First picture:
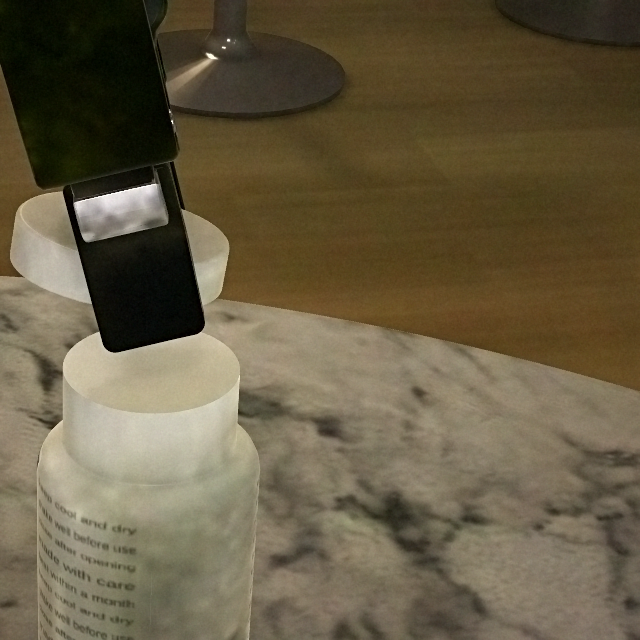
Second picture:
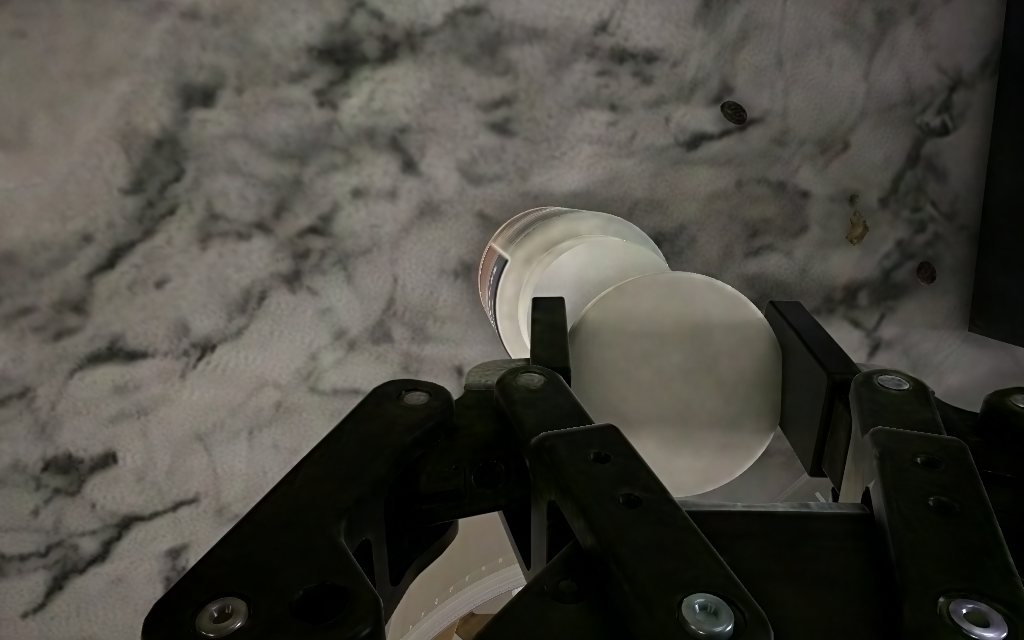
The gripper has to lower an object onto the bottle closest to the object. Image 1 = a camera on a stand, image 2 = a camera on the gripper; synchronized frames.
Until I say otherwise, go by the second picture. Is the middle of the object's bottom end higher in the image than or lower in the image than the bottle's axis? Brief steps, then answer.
Leading end at (663, 379), bottle at (607, 320)
Gap along the axis ≈ 27.8 mm
Pushed straight on, it lands at (630, 352)
Its miss has a component of 32.9 px down in the image
Scale that way ≈ 3.87 px/mm
Offset = 32.9 / 3.87 = 8.5 mm
Answer: Lower
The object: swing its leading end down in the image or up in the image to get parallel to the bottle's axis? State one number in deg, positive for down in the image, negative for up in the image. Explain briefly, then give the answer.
Leading end at (663, 379)
10 mm back along its center line: (672, 385)
If it were straight, that would be at (678, 391)
The difference has a component of 6.6 px up in the image
At about 4.72 px/mm, that's 6.6 / 4.72 = 1.4 mm
Its back end leans asin(1.4 / 10) = 8° that way, so its leading end points down in the image
Answer: -8
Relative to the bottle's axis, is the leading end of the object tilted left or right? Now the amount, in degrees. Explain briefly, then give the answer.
Leading end at (663, 379)
10 mm back along its center line: (672, 385)
If it were straight, that would be at (678, 391)
The difference has a component of 5.4 px left
At about 4.72 px/mm, that's 5.4 / 4.72 = 1.1 mm
Its back end leans asin(1.1 / 10) = 6° that way, so its leading end points right
Answer: 6 degrees right
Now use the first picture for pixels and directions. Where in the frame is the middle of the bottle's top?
(151, 366)
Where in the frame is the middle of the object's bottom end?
(116, 271)
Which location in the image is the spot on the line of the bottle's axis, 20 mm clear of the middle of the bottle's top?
(153, 289)
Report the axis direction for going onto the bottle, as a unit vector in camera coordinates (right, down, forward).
[-0.07, 0.88, 0.47]
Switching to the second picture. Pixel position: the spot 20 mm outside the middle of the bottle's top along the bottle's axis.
(627, 335)
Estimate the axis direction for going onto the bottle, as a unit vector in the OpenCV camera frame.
[-0.11, -0.17, 0.98]
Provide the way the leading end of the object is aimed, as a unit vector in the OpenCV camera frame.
[0.01, -0.03, 1.00]
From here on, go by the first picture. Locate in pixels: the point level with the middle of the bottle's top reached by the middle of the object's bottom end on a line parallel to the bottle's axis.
(115, 379)
